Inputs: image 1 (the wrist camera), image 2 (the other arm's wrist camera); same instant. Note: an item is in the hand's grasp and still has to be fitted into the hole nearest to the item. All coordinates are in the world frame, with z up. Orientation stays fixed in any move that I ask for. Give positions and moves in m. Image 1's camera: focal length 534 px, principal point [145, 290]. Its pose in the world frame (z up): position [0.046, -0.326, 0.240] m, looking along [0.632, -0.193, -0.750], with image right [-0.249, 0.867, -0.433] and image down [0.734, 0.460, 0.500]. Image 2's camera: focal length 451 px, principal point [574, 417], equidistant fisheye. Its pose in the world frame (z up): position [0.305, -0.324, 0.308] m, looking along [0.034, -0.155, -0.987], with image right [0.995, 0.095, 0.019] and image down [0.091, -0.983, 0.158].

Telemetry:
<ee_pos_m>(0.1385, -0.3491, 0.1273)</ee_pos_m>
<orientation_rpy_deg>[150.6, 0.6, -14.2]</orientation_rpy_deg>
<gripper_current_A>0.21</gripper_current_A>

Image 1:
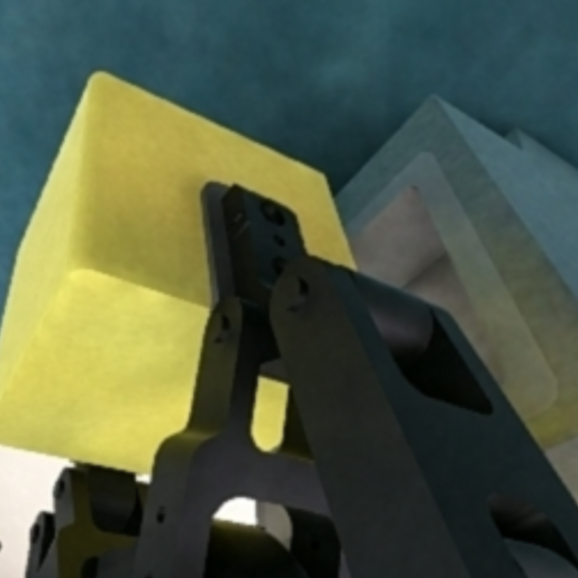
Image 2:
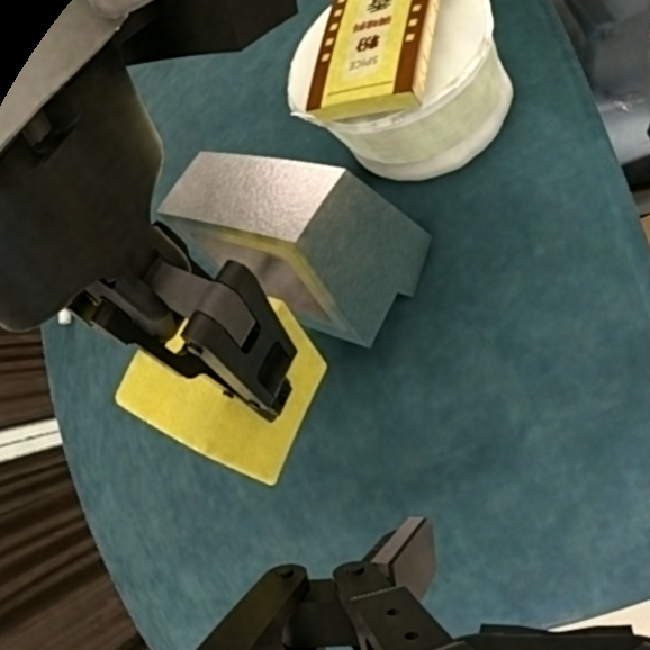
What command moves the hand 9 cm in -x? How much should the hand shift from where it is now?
(-0.0900, 0.0000, 0.0000)
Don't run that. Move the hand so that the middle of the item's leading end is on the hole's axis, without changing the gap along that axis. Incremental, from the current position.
(-0.0096, 0.0033, 0.0021)
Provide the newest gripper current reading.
0.21 A
